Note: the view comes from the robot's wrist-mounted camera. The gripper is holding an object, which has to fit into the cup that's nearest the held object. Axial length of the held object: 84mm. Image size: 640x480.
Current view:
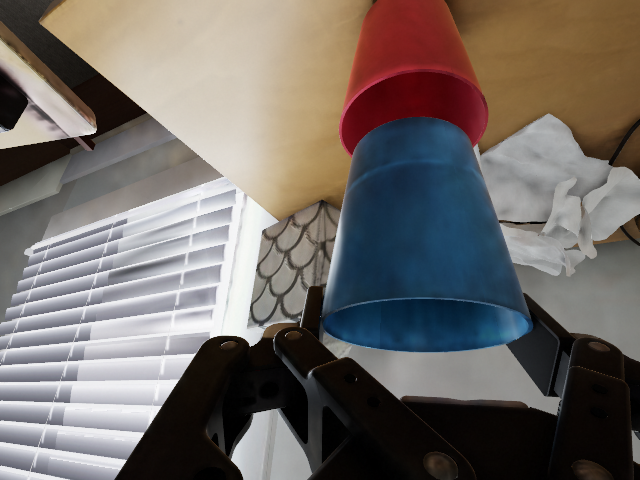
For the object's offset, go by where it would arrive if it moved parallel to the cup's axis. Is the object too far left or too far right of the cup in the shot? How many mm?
Left, 1.0 mm

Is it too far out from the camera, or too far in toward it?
Too far in toward the camera, 7.9 mm.

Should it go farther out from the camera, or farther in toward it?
Farther out from the camera, 7.9 mm.

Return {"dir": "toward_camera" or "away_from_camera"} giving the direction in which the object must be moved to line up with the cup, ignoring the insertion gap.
{"dir": "away_from_camera"}
